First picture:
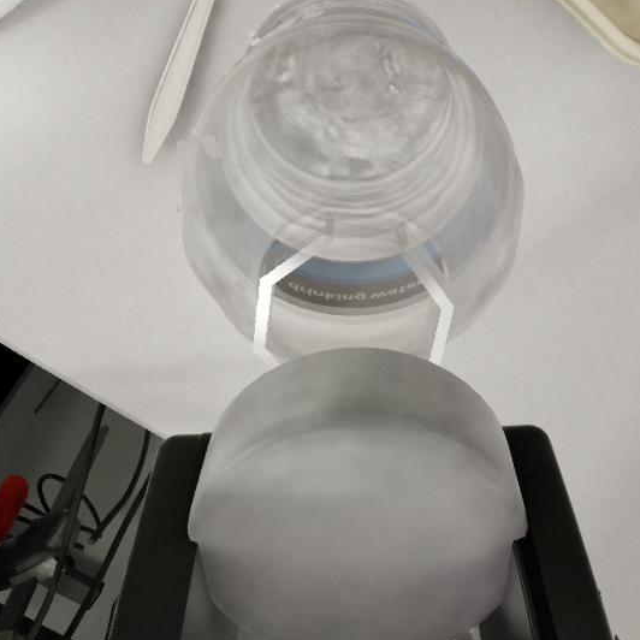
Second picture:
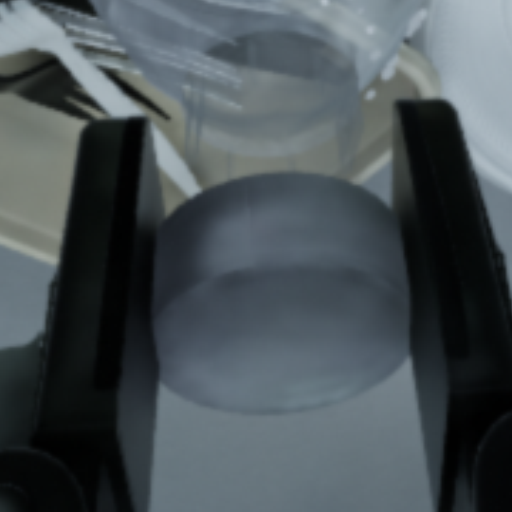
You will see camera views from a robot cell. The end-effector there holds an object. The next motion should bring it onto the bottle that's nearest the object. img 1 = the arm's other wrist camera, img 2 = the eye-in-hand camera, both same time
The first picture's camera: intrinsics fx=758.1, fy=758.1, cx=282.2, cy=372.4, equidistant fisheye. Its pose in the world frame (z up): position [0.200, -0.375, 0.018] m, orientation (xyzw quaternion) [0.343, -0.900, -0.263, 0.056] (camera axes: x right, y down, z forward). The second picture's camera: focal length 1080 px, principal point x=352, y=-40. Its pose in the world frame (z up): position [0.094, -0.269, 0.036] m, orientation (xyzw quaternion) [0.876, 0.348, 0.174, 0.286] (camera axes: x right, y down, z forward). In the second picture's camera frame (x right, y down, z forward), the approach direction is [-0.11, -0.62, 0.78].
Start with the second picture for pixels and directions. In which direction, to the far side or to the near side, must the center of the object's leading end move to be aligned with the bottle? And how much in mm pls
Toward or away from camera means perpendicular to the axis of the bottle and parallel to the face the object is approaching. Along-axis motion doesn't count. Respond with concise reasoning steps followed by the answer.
The second picture: leading end at x=277, y=252, bottle at x=273, y=145
The first picture: leading end at x=358, y=475, bottle at x=353, y=328
Let g be the gap along the axis, d the offset away from the second picture's camera, and s the offset to the right in the second picture
s ≈ -0.3 mm
In the second picture it looks 12.1 mm out along the axis: 0.75 g + 0.67 d = 12.1
In the first picture it looks 14.3 mm out along the axis: 0.46 g - 0.89 d + 0.03 s = 14.3
Solving: g = 20.9 mm, d = -5.3 mm
=> Far side, 5.3 mm

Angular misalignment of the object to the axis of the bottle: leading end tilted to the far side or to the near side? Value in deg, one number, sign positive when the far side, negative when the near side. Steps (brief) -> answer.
If it were straight, the object would be seen about 54° from end-on
It's seen about 54° from end-on
Its rear end leans 54 - 54 = 0°
=> 0

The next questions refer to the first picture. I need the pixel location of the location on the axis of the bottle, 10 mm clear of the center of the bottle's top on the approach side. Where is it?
x=353, y=372

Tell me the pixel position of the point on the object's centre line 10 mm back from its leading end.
x=357, y=546

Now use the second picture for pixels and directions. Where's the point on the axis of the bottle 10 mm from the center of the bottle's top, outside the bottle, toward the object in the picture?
x=277, y=205

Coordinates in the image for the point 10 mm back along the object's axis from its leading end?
x=282, y=330

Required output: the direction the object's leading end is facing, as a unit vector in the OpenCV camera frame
[-0.11, -0.63, 0.77]

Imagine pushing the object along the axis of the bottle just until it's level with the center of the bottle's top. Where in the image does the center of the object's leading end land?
x=269, y=117

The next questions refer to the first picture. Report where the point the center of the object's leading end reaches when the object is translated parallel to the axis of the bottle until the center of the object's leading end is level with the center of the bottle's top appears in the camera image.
x=357, y=367

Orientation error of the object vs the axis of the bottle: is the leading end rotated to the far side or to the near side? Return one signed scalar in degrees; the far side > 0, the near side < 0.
0

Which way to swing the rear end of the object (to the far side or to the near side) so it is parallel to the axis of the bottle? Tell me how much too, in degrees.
0°
